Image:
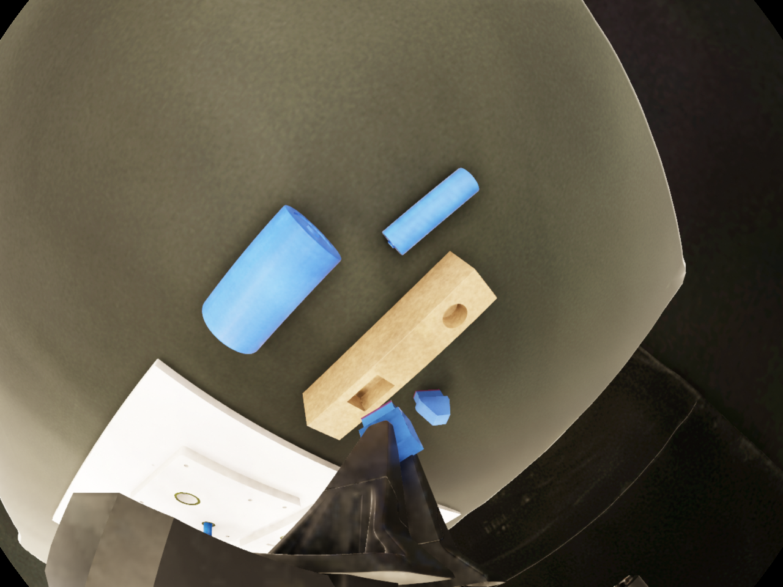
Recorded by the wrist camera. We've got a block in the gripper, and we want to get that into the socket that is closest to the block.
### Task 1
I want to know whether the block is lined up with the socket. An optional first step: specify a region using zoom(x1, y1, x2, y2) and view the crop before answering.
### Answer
zoom(320, 340, 420, 440)
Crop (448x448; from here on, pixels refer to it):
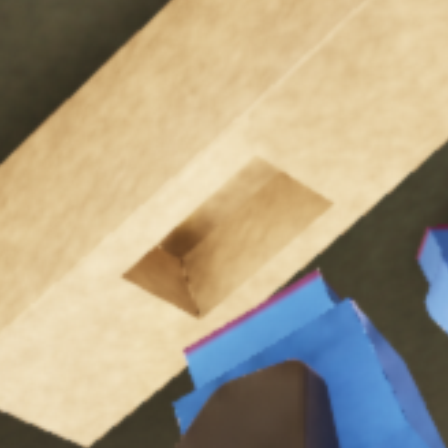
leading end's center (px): [268, 330]
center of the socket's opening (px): [227, 241]
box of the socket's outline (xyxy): [119, 153, 334, 320]
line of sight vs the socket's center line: 46°
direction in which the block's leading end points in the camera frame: [-0.28, -0.36, 0.89]
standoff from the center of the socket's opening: 16.8 mm
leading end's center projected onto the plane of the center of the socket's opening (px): [228, 227]

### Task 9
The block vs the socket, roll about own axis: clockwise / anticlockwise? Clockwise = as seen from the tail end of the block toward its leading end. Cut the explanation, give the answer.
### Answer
clockwise

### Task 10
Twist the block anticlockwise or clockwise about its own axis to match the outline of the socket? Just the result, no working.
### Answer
anticlockwise

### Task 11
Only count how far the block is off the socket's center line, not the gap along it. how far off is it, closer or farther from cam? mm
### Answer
closer, 2.0 mm

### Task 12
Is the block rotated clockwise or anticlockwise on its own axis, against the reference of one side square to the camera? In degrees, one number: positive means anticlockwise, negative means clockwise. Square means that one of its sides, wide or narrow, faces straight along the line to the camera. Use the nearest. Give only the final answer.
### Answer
+15

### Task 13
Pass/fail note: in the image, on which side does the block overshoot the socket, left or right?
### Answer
Right

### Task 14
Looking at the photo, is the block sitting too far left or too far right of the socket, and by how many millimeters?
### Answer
Too far right, 0.7 mm

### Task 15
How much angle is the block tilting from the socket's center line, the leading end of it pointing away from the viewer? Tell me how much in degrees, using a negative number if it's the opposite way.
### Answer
+5
